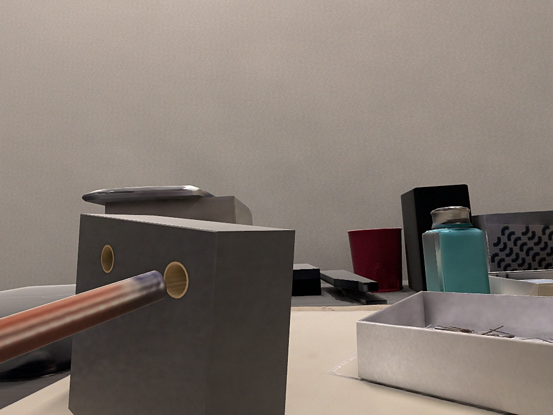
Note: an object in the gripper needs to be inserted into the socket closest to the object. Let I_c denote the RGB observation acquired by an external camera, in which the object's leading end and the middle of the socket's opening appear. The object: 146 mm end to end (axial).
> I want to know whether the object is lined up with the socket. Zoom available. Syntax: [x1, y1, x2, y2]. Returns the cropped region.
[10, 135, 290, 415]
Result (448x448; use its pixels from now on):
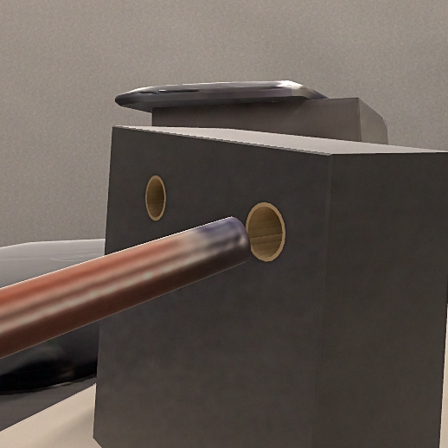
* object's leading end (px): (236, 239)
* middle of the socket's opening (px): (264, 231)
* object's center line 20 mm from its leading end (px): (118, 281)
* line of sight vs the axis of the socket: 57°
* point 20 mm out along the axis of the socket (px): (160, 246)
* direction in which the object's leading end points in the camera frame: [0.62, -0.14, 0.77]
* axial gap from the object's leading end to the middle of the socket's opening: 8 mm
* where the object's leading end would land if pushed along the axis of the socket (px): (274, 234)
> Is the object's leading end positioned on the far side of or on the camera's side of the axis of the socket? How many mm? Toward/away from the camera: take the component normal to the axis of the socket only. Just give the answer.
3 mm to the camera's side
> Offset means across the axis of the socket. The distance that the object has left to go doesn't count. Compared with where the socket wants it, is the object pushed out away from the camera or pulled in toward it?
Pulled in
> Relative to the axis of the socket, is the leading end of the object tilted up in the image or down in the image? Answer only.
up
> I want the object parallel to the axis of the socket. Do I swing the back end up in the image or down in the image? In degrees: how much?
10° up
